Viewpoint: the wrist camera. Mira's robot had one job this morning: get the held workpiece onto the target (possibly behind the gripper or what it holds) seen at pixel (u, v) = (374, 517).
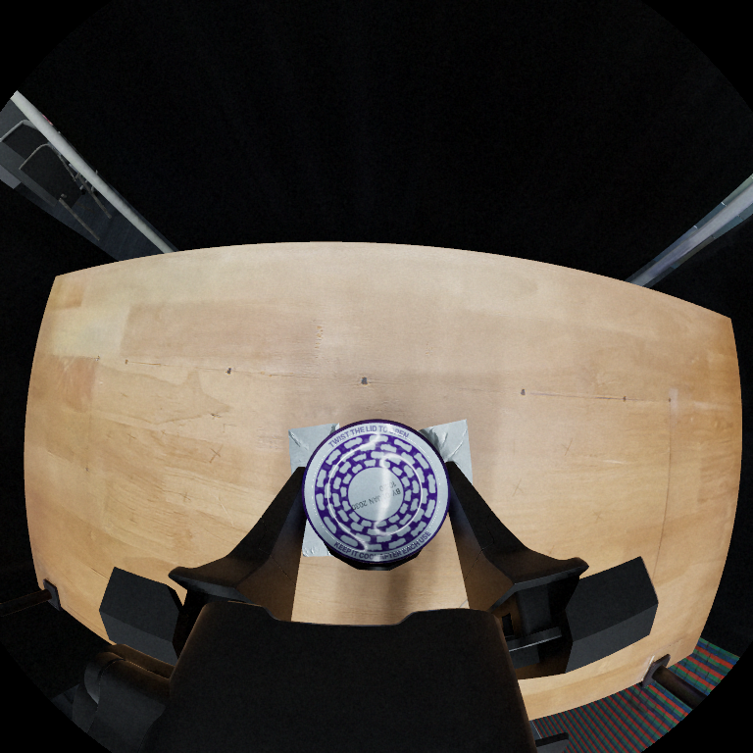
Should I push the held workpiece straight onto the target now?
Not yet. Shift the held workpiece 1.3 mm to the left and 14.6 mm toward the bottom of the picture. Then guide it straight on.
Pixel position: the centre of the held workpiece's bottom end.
(376, 491)
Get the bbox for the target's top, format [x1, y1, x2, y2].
[314, 458, 434, 570]
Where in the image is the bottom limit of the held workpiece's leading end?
(376, 558)
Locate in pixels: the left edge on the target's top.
(313, 514)
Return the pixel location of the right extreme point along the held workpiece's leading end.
(448, 489)
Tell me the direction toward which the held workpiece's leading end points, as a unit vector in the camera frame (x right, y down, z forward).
[0.03, 0.19, 0.98]
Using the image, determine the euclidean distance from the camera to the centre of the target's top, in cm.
15.8 cm
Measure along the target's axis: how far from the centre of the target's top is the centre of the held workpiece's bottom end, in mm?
7.1 mm
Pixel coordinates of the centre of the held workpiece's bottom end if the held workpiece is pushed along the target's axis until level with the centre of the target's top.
(376, 488)
